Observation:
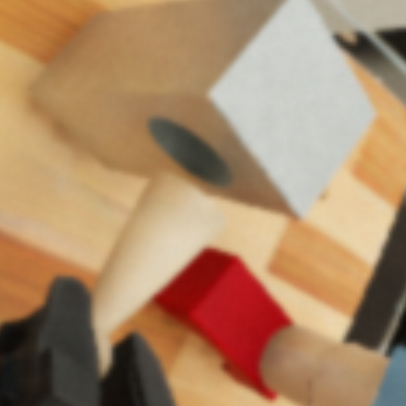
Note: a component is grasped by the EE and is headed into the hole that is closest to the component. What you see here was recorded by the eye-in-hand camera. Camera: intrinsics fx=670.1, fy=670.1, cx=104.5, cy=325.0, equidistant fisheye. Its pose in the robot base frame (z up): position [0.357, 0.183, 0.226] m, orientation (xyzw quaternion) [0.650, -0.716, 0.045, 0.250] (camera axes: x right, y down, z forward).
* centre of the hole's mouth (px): (189, 153)
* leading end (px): (190, 198)
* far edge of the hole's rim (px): (180, 166)
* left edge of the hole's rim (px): (148, 121)
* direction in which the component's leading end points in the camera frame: [0.61, -0.79, 0.05]
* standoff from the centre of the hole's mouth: 9.5 mm
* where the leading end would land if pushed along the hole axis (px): (211, 172)
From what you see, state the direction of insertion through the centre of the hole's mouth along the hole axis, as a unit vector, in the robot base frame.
[0.72, -0.70, 0.00]
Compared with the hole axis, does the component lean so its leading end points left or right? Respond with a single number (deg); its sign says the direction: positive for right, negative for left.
-1
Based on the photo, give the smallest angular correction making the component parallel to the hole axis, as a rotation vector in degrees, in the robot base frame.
[0, 0, -1]
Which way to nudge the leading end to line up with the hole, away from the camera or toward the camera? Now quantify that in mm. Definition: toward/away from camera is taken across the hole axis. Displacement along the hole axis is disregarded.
Can't tell exactly from this view: probably between 11.0 mm toward and 1.0 mm away. A closer look or another angle would help.
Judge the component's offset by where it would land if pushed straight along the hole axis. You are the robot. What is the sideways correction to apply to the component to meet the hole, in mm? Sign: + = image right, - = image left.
-7.6 mm
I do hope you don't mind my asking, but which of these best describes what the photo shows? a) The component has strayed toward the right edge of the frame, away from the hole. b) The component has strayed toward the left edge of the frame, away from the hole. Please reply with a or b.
a
